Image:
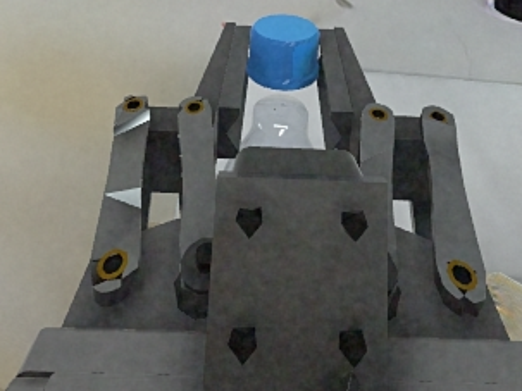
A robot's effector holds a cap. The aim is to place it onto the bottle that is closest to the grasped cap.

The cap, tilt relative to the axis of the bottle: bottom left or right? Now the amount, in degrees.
Right, 1°

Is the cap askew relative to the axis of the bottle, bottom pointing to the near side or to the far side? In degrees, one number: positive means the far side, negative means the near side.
-7

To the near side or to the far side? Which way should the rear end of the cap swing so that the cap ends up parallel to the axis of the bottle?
Near side

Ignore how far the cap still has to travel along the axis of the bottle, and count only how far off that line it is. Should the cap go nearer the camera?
Yes

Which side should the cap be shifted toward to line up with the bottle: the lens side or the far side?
the lens side
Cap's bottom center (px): (282, 70)
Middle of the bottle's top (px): (280, 113)
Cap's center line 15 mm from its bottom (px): (284, 39)
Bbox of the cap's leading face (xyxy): [246, 52, 318, 90]
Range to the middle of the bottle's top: 21.3 cm
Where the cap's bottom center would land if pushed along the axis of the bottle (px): (279, 108)
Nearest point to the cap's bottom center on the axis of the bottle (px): (283, 74)
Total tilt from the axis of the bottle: 7°
